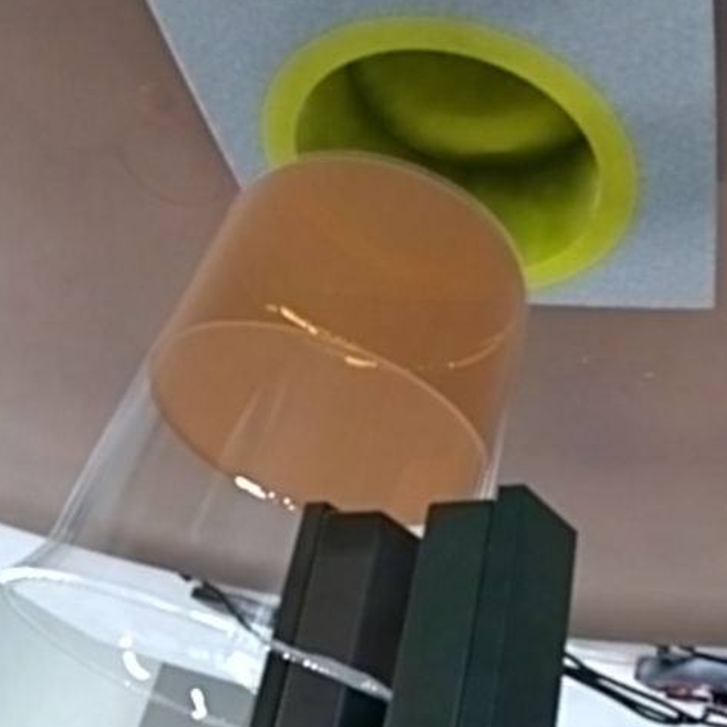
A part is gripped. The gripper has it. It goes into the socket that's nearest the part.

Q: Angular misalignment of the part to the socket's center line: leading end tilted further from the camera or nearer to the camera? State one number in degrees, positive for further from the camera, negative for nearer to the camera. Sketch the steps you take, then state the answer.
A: If it were straight, the part would be seen about 55° from end-on
It's seen about 49° from end-on
Its rear end leans 55 - 49 = 6° nearer to the camera, so its leading end points further from the camera
Answer: 6
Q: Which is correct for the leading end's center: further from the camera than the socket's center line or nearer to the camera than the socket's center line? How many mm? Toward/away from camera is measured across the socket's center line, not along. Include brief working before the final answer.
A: Leading end at [377, 264], socket at [443, 174]
Gap along the axis ≈ 28.9 mm
Pushed straight in, it lands at [409, 171]
Its miss has a component of 8.2 px further from the camera
Scale that way ≈ 2.77 px/mm
Offset = 8.2 / 2.77 = 3.0 mm
Answer: 3.0 mm further
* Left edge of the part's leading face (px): [238, 215]
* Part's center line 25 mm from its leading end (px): [344, 351]
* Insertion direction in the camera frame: [0.23, -0.70, 0.68]
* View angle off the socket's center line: 48°
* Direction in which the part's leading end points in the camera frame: [0.22, -0.63, 0.74]
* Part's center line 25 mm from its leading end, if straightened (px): [345, 357]
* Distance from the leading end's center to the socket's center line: 8.7 mm
